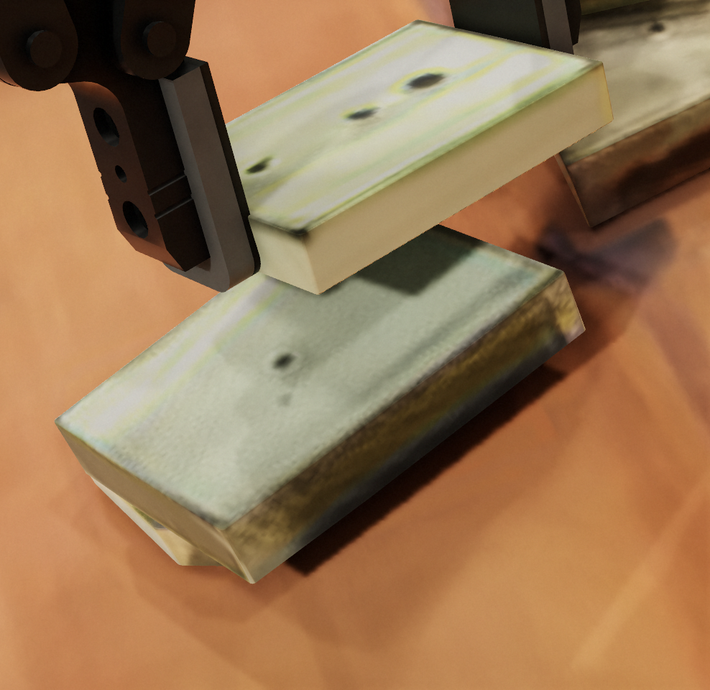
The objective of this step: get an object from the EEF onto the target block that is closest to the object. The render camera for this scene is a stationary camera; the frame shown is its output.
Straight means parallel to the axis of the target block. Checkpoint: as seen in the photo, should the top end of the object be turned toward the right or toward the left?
left
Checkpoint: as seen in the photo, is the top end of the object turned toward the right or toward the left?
right
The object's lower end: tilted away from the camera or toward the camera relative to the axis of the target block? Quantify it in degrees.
Toward, 12°
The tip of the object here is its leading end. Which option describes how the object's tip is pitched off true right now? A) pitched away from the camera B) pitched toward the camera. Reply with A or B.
B
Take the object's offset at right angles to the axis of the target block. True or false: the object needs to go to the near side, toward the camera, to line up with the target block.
True
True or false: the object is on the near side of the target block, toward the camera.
False
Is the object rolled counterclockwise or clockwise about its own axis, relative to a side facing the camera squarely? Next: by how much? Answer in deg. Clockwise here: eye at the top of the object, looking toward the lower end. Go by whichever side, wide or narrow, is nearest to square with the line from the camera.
Counterclockwise, 35°
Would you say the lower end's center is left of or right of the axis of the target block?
Right
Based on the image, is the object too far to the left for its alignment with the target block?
No
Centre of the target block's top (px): [301, 347]
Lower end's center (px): [381, 174]
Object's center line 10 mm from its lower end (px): [368, 120]
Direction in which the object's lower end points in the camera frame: [0.25, 0.84, 0.49]
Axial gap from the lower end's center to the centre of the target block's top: 11 mm
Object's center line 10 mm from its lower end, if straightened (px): [363, 129]
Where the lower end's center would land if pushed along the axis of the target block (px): [400, 221]
